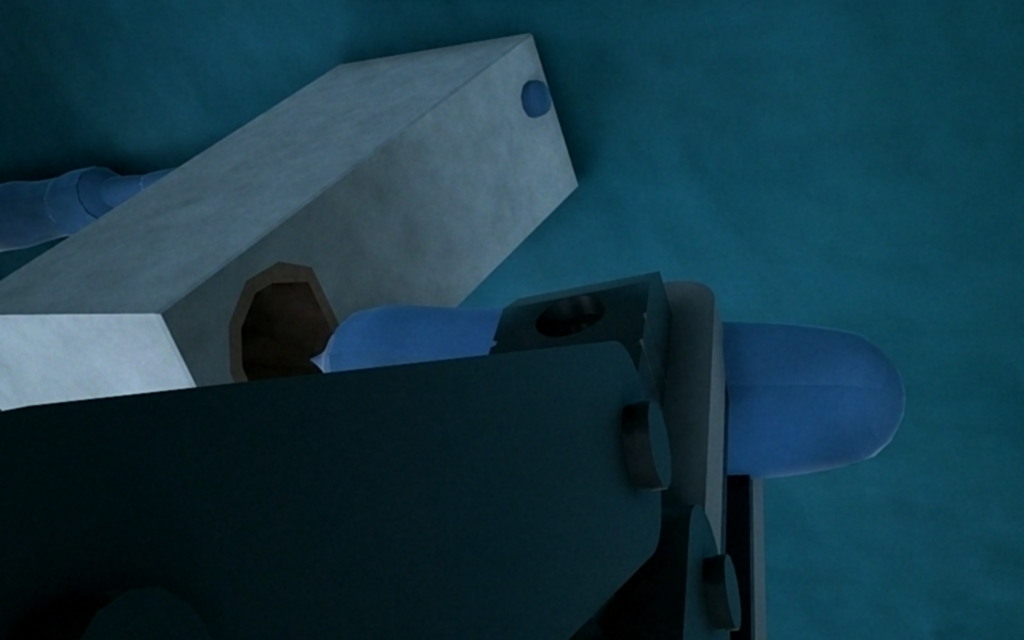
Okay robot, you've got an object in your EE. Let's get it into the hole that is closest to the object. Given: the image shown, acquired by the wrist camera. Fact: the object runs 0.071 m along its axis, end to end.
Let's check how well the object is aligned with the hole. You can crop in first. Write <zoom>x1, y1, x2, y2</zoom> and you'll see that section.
<zoom>150, 200, 480, 530</zoom>
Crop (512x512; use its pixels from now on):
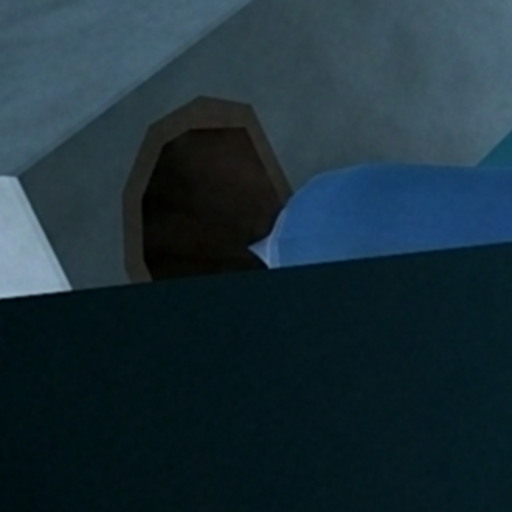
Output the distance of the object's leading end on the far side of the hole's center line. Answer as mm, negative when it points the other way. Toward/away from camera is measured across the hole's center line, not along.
-4.1
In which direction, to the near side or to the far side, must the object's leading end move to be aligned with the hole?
Far side
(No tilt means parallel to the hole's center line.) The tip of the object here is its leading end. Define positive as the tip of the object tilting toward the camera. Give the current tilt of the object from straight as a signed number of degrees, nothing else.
4.2
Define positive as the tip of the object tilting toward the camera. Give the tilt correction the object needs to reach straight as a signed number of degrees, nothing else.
-4.2
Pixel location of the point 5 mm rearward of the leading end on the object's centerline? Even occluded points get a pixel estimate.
(297, 252)
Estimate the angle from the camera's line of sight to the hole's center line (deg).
45.0°
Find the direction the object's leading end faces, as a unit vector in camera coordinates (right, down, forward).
[-0.86, -0.07, 0.51]
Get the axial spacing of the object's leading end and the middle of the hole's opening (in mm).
7.2 mm
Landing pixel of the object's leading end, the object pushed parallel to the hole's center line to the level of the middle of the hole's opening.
(183, 246)
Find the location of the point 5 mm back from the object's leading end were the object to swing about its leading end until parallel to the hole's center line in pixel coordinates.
(294, 248)
